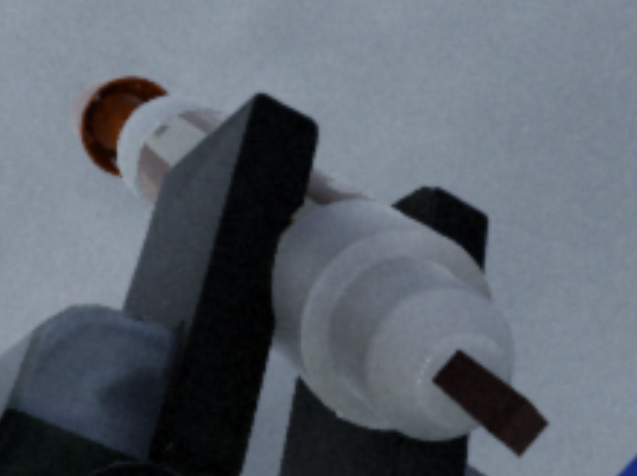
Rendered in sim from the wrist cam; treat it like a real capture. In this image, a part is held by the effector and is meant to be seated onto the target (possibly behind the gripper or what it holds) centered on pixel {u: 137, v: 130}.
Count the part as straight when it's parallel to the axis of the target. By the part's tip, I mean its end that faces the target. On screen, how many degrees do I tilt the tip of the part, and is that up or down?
2°, down
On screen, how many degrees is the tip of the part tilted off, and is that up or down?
2°, up
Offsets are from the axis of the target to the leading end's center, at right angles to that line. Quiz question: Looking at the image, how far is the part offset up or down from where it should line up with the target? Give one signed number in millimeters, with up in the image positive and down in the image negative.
-1.3 mm
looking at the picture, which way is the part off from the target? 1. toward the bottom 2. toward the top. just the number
1
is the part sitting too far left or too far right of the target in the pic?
too far right
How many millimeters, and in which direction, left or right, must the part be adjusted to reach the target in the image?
2.0 mm, left
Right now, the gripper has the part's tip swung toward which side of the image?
Right
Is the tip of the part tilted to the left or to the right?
The tip is tilted to the right.
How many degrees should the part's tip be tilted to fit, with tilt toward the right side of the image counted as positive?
-2°
